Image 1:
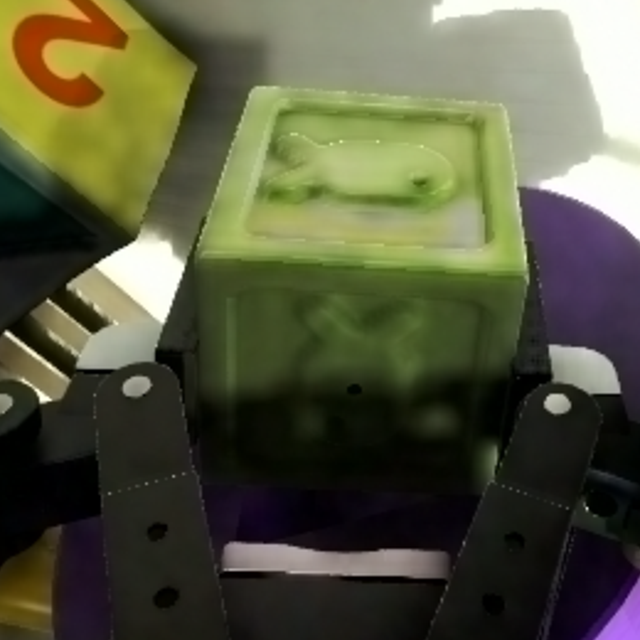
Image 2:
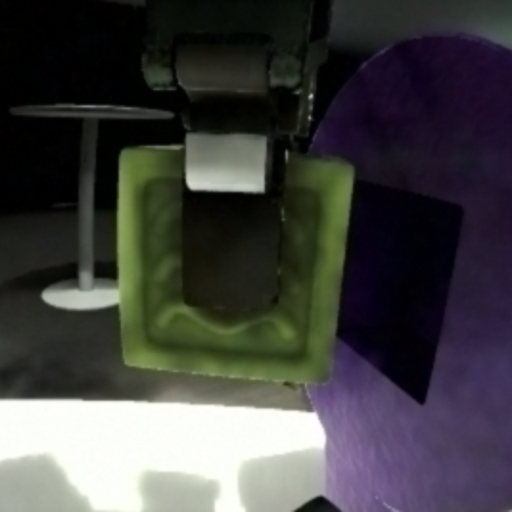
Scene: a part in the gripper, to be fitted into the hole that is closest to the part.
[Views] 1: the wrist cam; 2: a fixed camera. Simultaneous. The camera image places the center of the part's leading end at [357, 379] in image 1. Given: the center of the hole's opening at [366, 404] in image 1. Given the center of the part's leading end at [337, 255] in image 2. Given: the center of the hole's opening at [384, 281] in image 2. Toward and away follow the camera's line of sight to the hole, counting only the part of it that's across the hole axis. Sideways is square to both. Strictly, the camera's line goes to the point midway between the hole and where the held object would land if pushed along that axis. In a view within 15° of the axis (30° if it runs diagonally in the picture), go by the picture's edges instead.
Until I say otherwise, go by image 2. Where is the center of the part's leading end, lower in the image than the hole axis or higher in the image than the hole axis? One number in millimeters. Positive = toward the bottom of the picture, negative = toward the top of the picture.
-8
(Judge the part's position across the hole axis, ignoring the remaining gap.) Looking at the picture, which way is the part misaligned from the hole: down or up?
Up
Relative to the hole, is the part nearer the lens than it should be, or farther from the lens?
Farther
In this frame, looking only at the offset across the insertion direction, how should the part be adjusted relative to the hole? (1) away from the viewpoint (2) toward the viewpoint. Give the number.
2
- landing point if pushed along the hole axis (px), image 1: [383, 424]
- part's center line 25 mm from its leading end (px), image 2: [248, 247]
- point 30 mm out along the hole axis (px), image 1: [312, 311]
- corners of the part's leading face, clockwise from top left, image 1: [250, 282], [478, 295], [491, 500], [197, 489]
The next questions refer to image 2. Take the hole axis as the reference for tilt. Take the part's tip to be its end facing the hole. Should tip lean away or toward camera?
away
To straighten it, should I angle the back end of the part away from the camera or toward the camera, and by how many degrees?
Toward the camera, 25 degrees
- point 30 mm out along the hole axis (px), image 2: [291, 284]
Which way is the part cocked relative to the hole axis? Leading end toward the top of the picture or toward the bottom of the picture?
down
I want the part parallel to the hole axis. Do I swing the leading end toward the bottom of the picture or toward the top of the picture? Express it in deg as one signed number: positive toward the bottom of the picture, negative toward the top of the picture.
-6
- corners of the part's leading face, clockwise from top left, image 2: [342, 157], [356, 163], [331, 387], [325, 312]
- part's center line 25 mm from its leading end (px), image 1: [364, 287]
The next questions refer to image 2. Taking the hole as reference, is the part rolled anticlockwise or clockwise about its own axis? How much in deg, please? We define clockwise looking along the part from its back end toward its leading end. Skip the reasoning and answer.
0°
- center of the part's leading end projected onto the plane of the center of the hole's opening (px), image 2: [380, 255]
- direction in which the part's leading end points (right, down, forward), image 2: [0.99, 0.08, 0.14]
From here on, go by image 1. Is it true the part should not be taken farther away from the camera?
No
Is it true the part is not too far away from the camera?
Yes
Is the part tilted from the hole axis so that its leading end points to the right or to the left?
left
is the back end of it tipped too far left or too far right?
right
